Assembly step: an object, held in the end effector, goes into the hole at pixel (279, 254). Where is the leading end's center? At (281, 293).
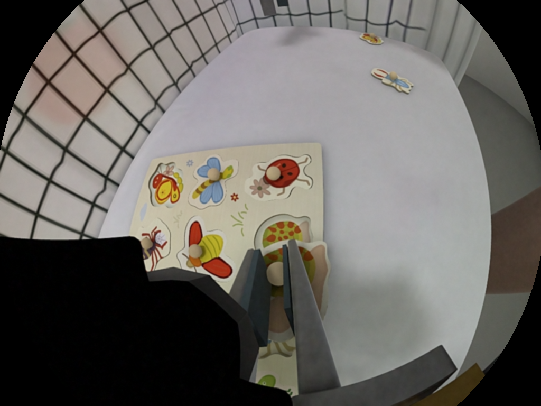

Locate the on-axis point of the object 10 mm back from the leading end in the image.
(277, 285)

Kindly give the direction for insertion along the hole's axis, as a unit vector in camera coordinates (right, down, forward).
[0.20, 0.35, 0.91]

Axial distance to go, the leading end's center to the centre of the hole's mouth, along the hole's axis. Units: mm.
Can't tell exactly when looking along the axis: roughly 43 to 59 mm. A look from the side would settle it.

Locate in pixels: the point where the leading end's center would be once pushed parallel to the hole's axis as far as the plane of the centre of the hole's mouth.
(290, 286)

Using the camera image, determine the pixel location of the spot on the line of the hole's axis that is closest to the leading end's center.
(266, 246)

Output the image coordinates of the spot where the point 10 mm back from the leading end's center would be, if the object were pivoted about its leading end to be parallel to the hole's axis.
(278, 295)

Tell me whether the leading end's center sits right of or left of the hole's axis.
right

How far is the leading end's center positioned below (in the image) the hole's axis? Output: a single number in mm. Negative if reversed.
+25.9

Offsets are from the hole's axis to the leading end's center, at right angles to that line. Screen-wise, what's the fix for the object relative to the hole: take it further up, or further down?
Take it further up on the screen.

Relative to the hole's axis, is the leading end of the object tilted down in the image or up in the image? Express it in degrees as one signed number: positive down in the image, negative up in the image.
+28

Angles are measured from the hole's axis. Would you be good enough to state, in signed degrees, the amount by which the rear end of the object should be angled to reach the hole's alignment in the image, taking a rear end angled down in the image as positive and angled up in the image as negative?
+28°

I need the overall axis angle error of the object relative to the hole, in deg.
29°
